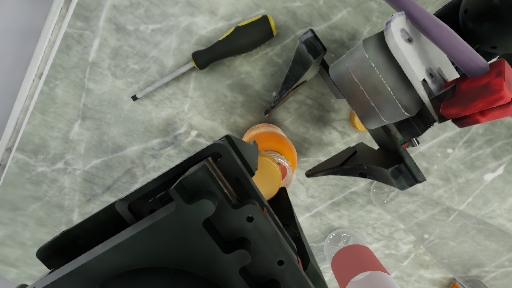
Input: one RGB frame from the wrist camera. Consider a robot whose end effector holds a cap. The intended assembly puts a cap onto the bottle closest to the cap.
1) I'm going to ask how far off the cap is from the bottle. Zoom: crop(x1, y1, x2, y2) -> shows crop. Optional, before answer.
crop(180, 100, 310, 230)
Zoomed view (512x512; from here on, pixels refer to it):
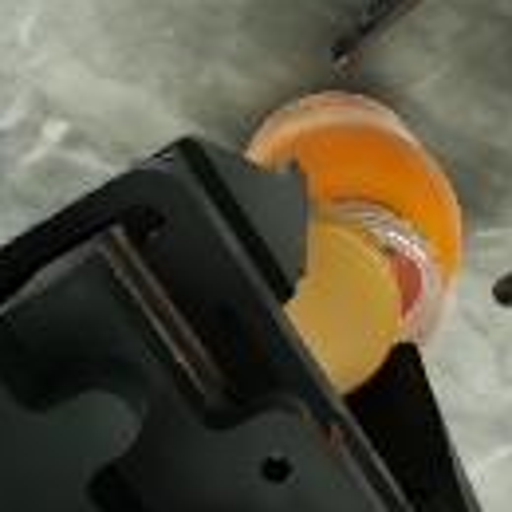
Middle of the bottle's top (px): [361, 310]
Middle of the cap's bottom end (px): [296, 291]
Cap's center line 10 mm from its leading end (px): [298, 309]
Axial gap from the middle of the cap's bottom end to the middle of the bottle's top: 4.6 mm
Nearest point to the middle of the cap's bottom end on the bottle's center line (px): [363, 319]
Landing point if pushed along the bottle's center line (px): [296, 282]

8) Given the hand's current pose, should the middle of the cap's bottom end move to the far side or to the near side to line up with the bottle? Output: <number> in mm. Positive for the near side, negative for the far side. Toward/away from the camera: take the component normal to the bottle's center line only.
-8.2

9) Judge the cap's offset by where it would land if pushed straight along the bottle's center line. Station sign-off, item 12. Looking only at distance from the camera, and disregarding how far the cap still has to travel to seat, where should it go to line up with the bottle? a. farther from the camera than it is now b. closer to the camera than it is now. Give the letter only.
a

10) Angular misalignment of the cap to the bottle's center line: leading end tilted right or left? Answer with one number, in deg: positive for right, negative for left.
-2

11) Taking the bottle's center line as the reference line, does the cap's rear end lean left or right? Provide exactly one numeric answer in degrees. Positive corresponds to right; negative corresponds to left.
2
